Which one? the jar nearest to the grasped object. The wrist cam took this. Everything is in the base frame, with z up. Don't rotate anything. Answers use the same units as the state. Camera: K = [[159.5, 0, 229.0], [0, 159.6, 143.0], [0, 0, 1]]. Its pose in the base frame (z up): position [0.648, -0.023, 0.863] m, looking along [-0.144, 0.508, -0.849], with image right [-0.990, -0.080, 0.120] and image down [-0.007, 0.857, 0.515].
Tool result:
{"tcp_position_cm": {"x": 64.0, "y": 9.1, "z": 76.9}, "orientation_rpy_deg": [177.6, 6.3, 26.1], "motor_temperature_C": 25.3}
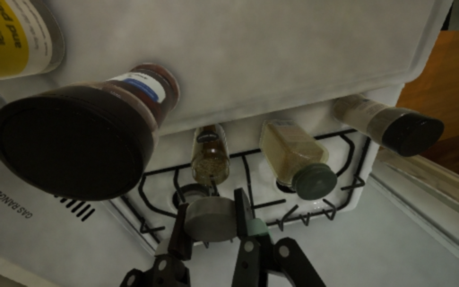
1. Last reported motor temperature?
25.3 C
